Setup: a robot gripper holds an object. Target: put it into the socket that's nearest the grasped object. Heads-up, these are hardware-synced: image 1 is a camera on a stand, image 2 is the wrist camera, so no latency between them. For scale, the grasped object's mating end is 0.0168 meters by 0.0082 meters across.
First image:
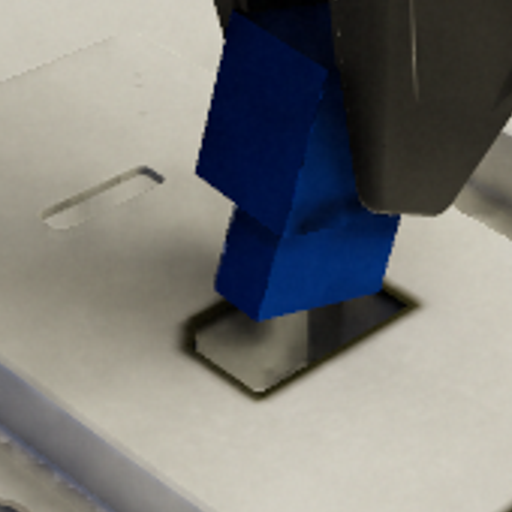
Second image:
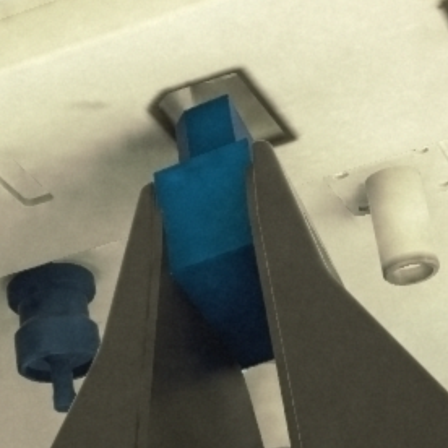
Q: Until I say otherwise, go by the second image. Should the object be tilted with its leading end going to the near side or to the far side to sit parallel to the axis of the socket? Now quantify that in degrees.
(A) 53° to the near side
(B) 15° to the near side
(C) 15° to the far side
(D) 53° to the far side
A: B
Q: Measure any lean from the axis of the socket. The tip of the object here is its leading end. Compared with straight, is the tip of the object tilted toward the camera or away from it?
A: The tip is tilted 15° away from the camera.
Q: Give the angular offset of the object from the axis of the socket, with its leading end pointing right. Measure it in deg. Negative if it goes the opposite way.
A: 0
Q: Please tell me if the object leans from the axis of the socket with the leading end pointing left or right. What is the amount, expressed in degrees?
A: 0°
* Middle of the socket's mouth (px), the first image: (293, 320)
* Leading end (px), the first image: (291, 286)
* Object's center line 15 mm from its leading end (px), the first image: (332, 142)
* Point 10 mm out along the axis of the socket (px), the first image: (295, 231)
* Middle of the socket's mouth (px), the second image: (220, 120)
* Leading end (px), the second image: (222, 146)
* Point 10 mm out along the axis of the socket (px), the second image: (233, 189)
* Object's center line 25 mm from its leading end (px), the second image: (249, 300)
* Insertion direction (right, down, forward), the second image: [-0.13, -0.84, 0.53]
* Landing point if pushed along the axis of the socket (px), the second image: (218, 121)
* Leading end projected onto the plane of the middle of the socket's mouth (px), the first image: (290, 318)
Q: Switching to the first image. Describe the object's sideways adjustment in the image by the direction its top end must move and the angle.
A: Left, 13°
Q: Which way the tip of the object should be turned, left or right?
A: It should be turned to the right.
